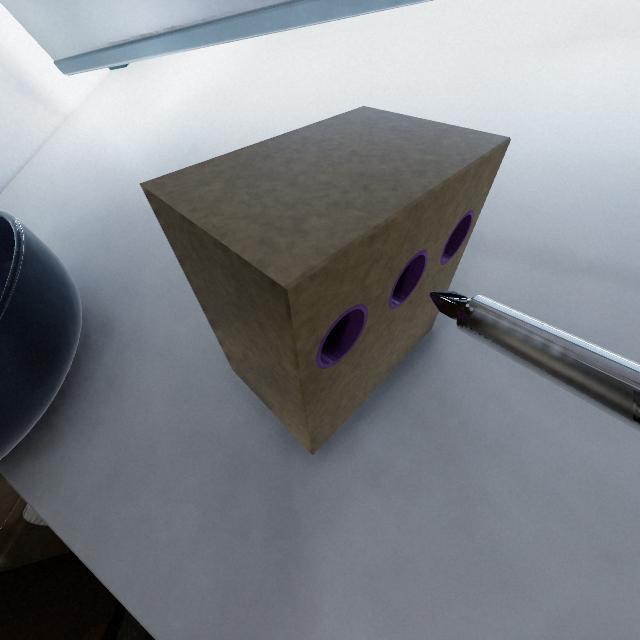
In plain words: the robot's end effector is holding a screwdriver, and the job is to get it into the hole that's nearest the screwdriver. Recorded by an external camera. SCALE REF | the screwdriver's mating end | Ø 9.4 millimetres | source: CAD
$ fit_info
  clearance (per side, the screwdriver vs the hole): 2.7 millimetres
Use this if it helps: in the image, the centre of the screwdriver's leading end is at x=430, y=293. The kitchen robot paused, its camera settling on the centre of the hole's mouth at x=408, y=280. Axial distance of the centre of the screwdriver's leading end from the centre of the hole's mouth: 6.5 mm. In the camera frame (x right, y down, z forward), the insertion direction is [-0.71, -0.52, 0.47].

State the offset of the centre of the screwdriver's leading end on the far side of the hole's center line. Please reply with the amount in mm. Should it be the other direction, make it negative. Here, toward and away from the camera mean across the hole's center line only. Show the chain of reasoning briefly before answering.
Leading end at x=430, y=293, hole at x=408, y=280
Gap along the axis ≈ 6.5 mm
Pushed straight in, it lands at x=409, y=282
Its miss has a component of 1.0 px away from the camera
Scale that way ≈ 1.17 px/mm
Offset = 1.0 / 1.17 = 0.9 mm
Final answer: 0.9
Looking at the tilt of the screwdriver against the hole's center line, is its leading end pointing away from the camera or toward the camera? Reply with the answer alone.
away
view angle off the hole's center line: 72°
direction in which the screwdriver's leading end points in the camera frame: [-0.53, -0.46, 0.71]
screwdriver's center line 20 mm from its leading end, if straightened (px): x=509, y=335
